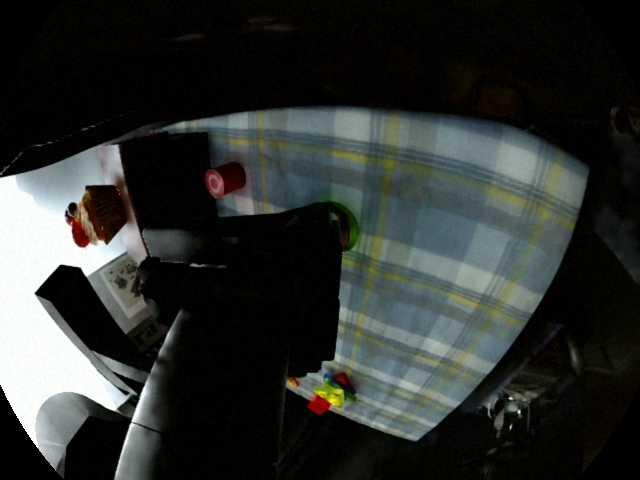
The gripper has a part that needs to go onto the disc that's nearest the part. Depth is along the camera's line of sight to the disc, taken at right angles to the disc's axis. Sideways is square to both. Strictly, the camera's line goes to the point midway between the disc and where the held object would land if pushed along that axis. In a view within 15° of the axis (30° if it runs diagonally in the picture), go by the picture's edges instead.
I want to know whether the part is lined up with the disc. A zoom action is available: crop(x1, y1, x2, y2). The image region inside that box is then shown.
crop(290, 170, 390, 270)
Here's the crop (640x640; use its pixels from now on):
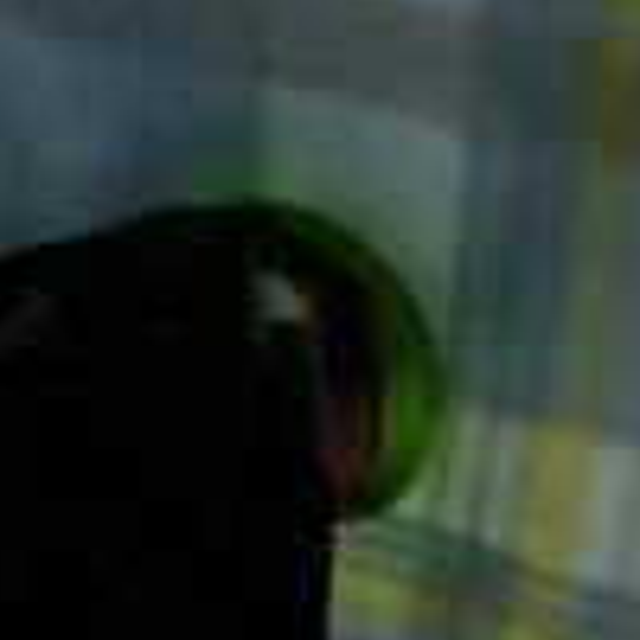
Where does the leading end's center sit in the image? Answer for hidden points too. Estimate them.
(217, 381)
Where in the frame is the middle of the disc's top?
(254, 382)
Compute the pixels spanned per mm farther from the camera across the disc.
6.3
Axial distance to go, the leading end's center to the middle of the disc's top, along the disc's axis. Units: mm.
5 mm
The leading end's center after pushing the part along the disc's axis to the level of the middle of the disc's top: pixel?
(235, 366)
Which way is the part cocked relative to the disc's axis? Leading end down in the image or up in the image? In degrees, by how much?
up, 7 degrees
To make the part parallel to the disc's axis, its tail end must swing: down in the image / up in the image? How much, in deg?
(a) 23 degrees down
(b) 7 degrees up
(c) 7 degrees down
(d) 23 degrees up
b
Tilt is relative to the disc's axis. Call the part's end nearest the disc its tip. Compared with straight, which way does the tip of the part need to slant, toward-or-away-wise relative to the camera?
Toward the camera
